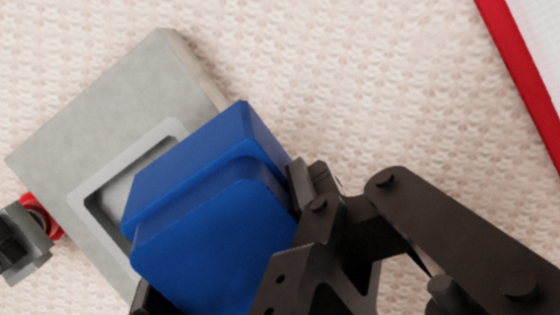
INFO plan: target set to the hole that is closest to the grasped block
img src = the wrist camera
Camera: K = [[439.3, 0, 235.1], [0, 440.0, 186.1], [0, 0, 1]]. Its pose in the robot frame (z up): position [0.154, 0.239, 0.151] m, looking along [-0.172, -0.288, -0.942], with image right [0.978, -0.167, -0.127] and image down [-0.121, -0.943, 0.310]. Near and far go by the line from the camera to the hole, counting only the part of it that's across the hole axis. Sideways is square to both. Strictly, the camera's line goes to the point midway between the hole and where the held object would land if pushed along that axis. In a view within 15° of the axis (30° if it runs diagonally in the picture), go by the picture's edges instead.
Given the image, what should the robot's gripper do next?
Swing the grasped block's tail end 15° to the left and 6° toward the viewer, pivoting on its leading end. Move the grasped block 18.4 mm to the left and 37.8 mm away from the viewer. Then push it straight in.
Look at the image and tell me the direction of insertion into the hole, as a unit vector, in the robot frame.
[0.00, 0.00, -1.00]
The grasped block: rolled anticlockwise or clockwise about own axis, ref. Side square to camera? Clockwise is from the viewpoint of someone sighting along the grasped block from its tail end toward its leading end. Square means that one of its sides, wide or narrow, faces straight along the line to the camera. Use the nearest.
Anticlockwise
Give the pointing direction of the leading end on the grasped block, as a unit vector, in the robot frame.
[-0.13, 0.25, -0.96]
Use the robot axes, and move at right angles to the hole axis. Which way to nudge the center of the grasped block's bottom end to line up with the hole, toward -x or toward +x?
-x
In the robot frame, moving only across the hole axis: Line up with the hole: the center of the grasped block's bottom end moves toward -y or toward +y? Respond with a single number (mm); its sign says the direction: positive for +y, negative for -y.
-16.6
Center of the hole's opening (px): [164, 218]
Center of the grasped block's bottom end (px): [229, 188]
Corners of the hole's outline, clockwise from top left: [80, 201], [171, 132], [251, 236], [158, 294]
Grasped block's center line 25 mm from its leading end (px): [232, 221]
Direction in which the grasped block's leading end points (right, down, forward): [-0.05, -0.51, 0.86]
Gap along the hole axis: 16.6 mm
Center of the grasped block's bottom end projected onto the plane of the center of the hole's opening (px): [234, 177]
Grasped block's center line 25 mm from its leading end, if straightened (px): [220, 208]
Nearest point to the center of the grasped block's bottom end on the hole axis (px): [154, 232]
